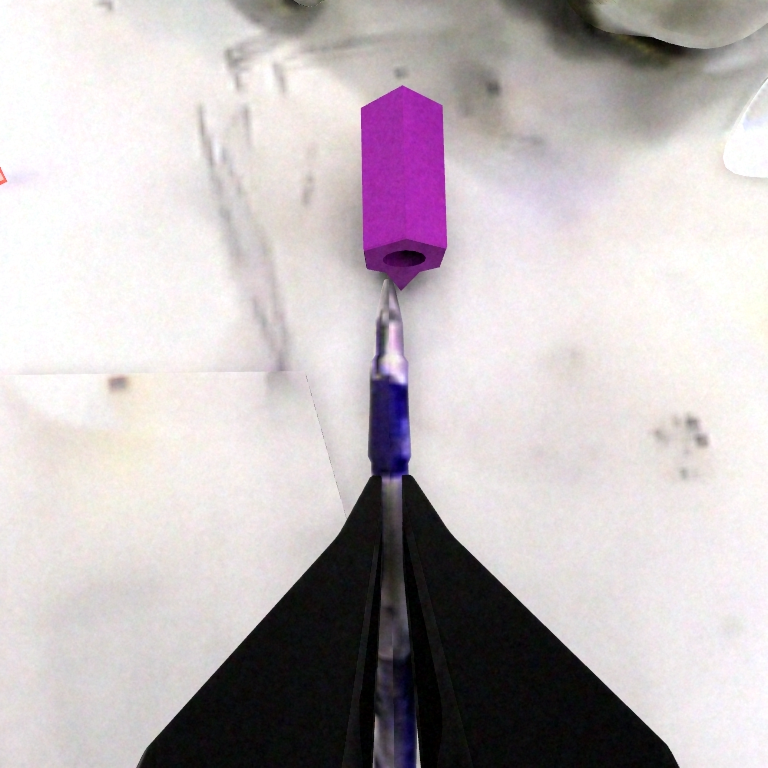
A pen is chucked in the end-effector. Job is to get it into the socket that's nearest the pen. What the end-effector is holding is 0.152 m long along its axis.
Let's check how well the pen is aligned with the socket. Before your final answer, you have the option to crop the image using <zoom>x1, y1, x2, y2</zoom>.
<zoom>230, 210, 450, 430</zoom>
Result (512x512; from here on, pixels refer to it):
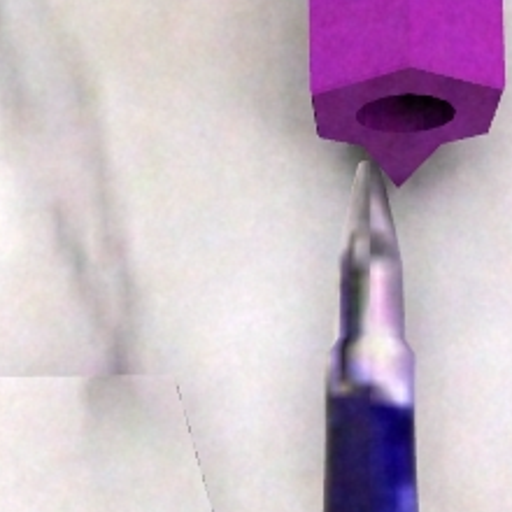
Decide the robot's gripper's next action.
Shift the pen 5 mm right and 2 mm closer to the camera. Then push it straight in.
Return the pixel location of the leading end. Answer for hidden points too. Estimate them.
(368, 163)
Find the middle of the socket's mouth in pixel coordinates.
(405, 115)
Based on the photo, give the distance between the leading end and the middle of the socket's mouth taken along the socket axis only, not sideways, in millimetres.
6
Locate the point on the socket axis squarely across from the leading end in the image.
(406, 158)
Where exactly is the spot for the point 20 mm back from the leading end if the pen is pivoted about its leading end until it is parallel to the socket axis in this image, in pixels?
(372, 309)
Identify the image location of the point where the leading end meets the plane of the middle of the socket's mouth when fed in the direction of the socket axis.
(367, 122)
